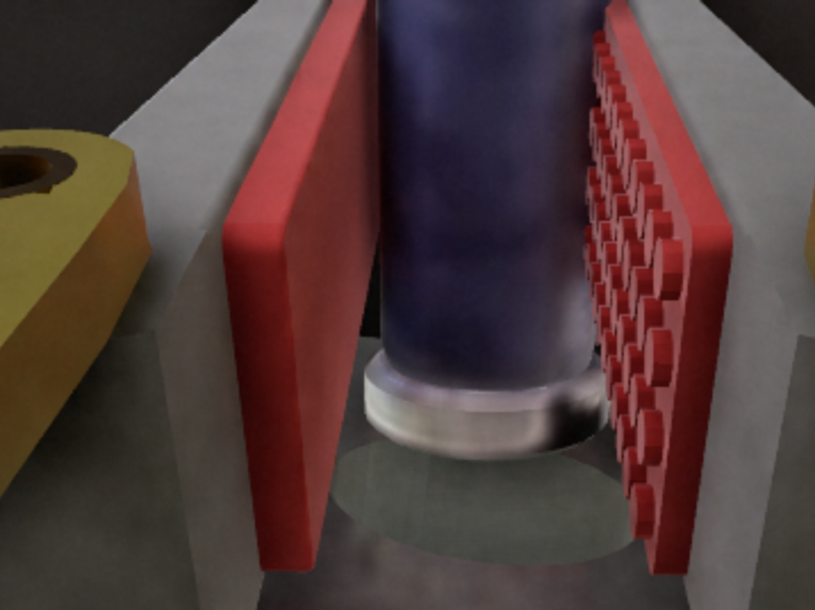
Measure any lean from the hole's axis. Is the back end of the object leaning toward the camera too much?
Yes
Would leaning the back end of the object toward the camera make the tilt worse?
Yes
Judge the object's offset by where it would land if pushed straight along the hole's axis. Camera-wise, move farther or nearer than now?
Nearer
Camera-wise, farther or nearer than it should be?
Farther
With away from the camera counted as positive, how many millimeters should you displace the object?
-12 mm
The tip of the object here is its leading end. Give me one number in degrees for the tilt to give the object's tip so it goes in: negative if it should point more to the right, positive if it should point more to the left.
+6°
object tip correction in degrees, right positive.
-6
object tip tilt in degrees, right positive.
6
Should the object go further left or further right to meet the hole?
right
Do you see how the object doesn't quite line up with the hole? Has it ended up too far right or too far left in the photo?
It's ended up too far left.
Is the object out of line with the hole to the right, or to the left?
left
